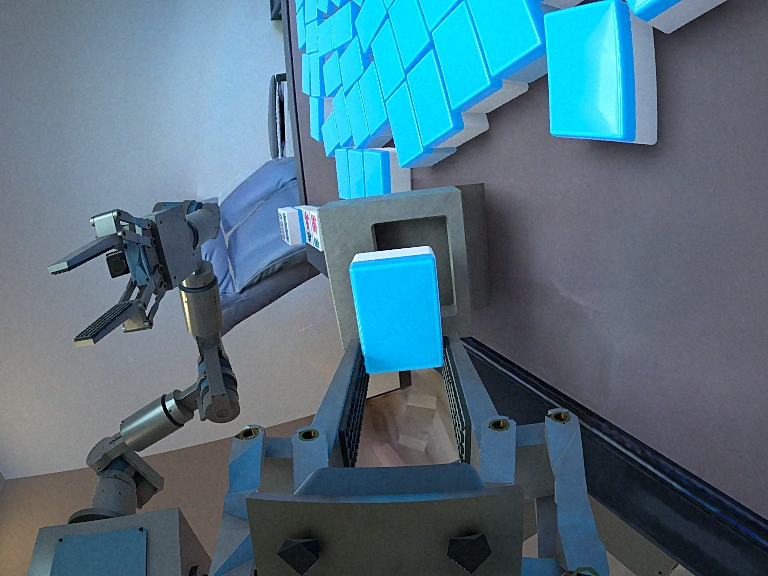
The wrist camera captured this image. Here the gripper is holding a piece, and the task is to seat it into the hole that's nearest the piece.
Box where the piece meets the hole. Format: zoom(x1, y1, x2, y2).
zoom(260, 200, 510, 450)
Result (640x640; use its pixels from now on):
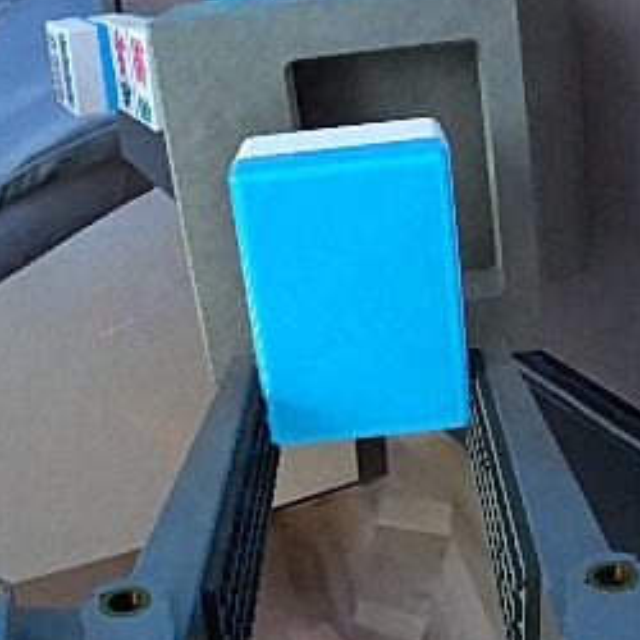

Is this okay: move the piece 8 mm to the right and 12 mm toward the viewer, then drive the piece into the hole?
Yes. It's already straight, so go ahead.

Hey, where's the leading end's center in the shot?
x=354, y=259

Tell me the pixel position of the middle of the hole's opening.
x=398, y=181

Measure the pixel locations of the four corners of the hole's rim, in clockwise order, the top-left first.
x=282, y=61, x=481, y=37, x=505, y=295, x=320, y=315

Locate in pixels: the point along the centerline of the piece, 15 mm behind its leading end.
x=354, y=286

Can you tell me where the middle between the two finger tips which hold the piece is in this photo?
x=370, y=404

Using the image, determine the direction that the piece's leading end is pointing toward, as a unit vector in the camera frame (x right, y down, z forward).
[0.03, -0.29, 0.96]

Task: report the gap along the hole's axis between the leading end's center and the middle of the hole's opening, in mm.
10

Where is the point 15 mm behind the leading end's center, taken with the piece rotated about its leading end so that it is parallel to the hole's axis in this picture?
x=352, y=289

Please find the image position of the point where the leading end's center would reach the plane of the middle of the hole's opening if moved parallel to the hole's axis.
x=355, y=240

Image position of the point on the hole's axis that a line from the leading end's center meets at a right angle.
x=399, y=197
